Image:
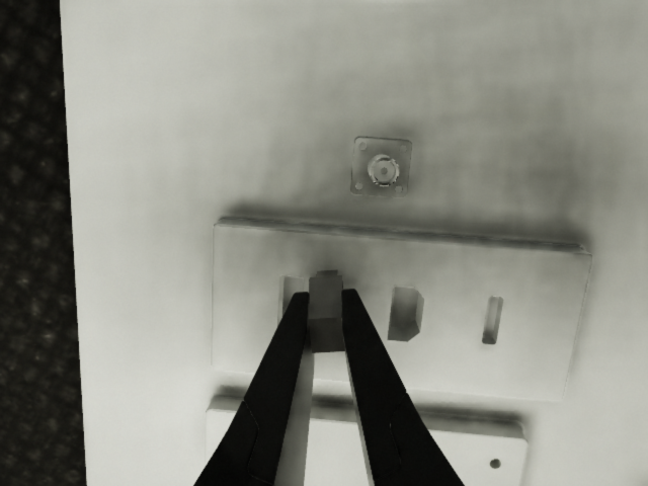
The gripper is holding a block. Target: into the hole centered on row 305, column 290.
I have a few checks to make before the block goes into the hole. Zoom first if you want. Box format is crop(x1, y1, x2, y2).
crop(250, 240, 440, 430)
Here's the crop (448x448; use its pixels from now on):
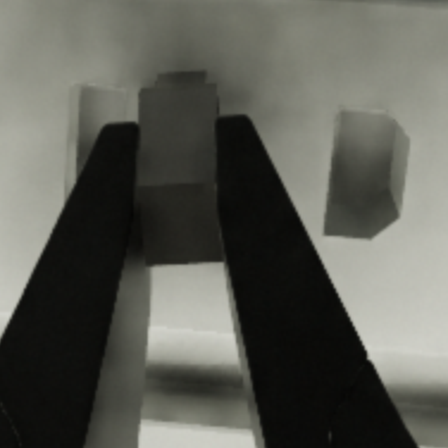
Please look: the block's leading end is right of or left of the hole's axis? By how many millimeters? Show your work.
Leading end at (187, 137), hole at (94, 153)
Gap along the axis ≈ 2.0 mm
Pushed straight in, it lands at (188, 132)
Its miss has a component of 85.9 px right
Scale that way ≈ 7.36 px/mm
Offset = 85.9 / 7.36 = 11.7 mm
Final answer: Right, 11.7 mm
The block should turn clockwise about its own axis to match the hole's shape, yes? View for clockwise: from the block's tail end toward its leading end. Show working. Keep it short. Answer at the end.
Across its leading end, its midline runs from (163, 139) to (212, 135)
Matched to the hole, that would run from (163, 135) to (212, 139)
So it's rolled about 9° counterclockwise
Final answer: Yes
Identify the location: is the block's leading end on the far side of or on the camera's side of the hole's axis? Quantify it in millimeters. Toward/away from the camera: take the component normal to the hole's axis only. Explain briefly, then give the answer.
Leading end at (187, 137), hole at (94, 153)
Gap along the axis ≈ 2.0 mm
Pushed straight in, it lands at (188, 132)
Its miss has a component of 42.9 px towards the camera
Scale that way ≈ 6.94 px/mm
Offset = 42.9 / 6.94 = 6.2 mm
Final answer: Camera's side, 6.2 mm
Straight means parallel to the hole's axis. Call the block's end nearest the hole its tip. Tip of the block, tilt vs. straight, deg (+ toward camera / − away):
2°
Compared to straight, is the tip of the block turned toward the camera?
Yes
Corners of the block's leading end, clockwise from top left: (157, 73), (206, 70), (217, 199), (169, 202)
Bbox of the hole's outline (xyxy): [63, 83, 126, 222]
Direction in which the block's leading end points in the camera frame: [0.04, -0.26, 0.97]
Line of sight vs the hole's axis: 22°
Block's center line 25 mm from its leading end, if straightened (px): (178, 215)
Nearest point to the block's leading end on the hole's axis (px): (92, 159)
